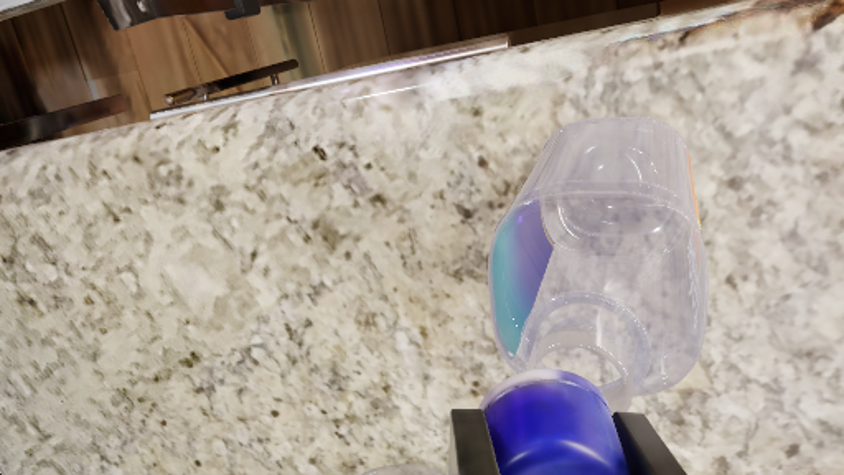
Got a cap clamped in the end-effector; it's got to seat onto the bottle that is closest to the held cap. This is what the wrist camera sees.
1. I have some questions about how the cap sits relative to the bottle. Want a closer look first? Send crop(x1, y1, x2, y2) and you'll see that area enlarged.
crop(390, 205, 660, 475)
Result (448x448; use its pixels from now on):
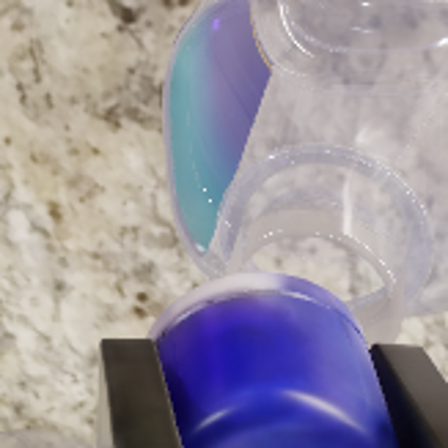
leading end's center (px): x=252, y=361
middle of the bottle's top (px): x=310, y=304
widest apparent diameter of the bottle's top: 185 px
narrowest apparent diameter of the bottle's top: 153 px
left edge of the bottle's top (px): x=221, y=282
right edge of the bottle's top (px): x=402, y=327
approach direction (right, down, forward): [0.29, -0.34, 0.90]
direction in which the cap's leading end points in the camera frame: [0.00, -0.45, 0.89]
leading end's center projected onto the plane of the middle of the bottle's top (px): x=261, y=322
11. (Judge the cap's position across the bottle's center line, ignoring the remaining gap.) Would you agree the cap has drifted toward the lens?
No
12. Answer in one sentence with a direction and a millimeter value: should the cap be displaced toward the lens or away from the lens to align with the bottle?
It should be displaced 4.9 mm toward the lens.
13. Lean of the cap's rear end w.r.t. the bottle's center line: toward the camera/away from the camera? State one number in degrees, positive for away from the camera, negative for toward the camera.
+4
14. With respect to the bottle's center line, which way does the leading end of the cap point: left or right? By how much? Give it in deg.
left, 17°
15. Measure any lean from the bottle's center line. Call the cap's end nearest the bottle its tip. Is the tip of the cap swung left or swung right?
It's swung left.
